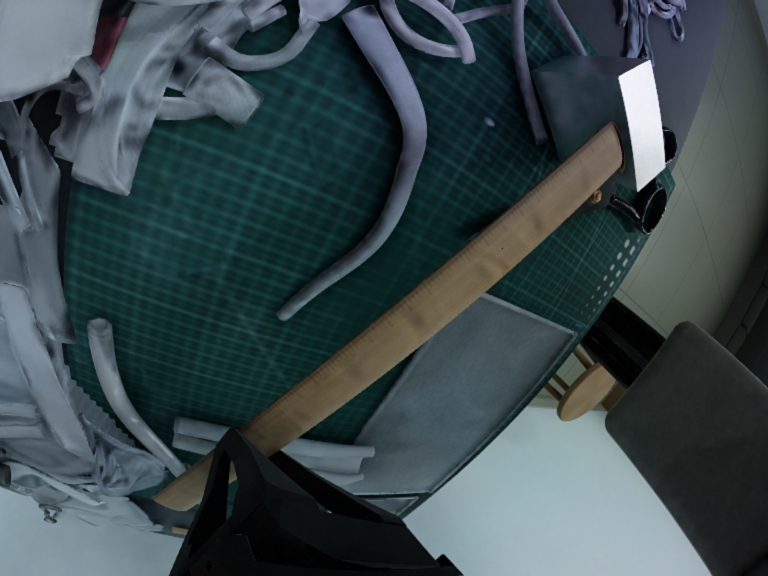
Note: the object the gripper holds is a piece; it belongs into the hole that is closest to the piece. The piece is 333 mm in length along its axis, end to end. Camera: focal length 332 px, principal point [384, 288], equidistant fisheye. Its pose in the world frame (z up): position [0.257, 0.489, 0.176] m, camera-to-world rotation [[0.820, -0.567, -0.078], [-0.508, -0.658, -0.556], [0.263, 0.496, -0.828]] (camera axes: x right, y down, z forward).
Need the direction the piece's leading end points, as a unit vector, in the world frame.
[1.00, 0.07, -0.05]
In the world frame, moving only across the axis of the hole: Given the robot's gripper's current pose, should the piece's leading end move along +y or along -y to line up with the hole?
-y
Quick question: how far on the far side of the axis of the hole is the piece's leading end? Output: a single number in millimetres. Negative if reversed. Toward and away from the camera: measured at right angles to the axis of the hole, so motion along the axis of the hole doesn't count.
-11.1
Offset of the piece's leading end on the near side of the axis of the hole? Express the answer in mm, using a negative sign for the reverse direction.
11.1
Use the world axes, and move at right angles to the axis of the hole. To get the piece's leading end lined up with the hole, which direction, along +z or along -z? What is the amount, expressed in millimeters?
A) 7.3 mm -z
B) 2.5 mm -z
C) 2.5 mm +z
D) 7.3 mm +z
A
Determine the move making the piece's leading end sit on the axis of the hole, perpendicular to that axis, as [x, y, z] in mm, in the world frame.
[0.0, -8.8, -7.3]
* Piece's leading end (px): [617, 144]
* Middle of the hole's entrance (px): [620, 148]
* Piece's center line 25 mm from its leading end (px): [591, 169]
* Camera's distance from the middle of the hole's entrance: 20.0 cm
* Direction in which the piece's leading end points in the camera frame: [0.77, -0.64, -0.08]
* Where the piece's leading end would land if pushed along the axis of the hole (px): [628, 136]
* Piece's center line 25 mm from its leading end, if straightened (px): [588, 165]
